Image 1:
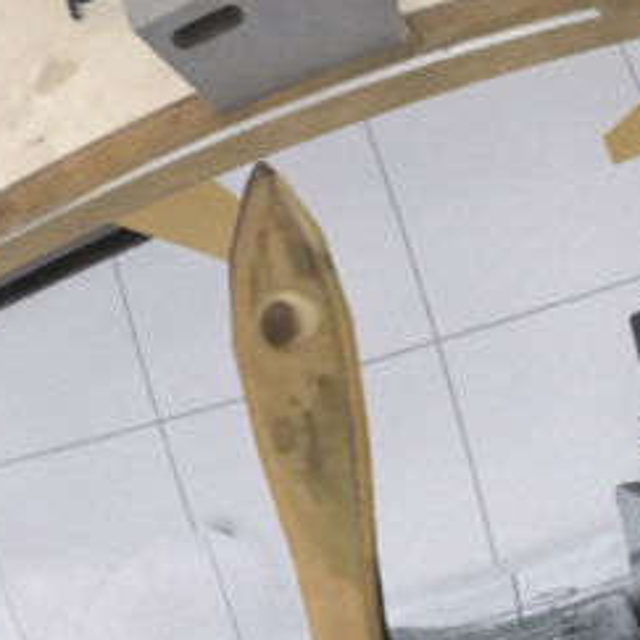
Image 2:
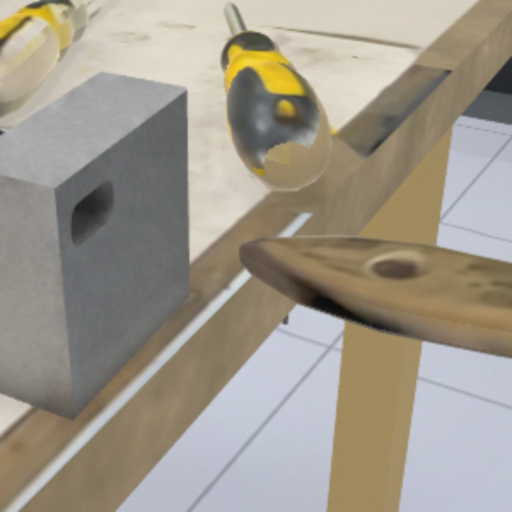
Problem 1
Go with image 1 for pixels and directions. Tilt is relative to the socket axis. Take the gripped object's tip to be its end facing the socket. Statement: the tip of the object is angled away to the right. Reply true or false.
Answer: true
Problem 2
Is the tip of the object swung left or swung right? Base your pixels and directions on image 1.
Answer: It's swung right.
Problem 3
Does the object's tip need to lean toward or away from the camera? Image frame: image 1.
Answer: It needs to lean toward the camera.
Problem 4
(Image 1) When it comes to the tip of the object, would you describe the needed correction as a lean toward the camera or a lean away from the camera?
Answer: Toward
